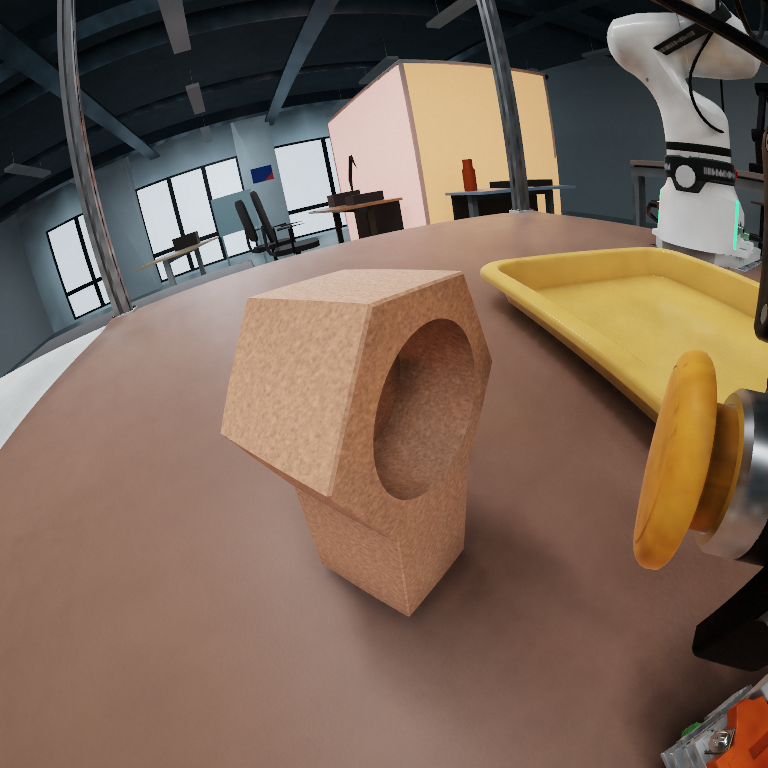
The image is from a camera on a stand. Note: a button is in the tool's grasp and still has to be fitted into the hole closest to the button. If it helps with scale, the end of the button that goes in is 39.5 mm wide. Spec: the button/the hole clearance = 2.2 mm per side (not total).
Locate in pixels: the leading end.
(649, 454)

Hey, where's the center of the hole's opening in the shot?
(433, 412)

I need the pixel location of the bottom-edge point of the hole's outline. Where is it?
(409, 499)

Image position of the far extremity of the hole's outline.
(469, 420)

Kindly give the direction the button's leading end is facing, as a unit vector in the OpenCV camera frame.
[-0.77, -0.17, 0.61]

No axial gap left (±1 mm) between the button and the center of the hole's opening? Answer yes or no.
no

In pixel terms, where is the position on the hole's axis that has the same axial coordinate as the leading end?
(644, 467)

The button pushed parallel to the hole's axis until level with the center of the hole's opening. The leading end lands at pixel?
(427, 398)

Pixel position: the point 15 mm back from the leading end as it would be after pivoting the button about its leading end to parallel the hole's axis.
(721, 471)

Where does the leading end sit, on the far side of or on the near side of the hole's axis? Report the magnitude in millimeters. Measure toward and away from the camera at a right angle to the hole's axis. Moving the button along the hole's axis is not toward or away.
4.7 mm to the near side

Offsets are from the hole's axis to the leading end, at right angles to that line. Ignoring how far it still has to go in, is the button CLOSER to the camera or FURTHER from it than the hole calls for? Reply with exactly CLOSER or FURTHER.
CLOSER

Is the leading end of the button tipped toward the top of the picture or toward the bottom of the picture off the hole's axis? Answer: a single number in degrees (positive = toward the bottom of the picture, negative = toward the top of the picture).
+1
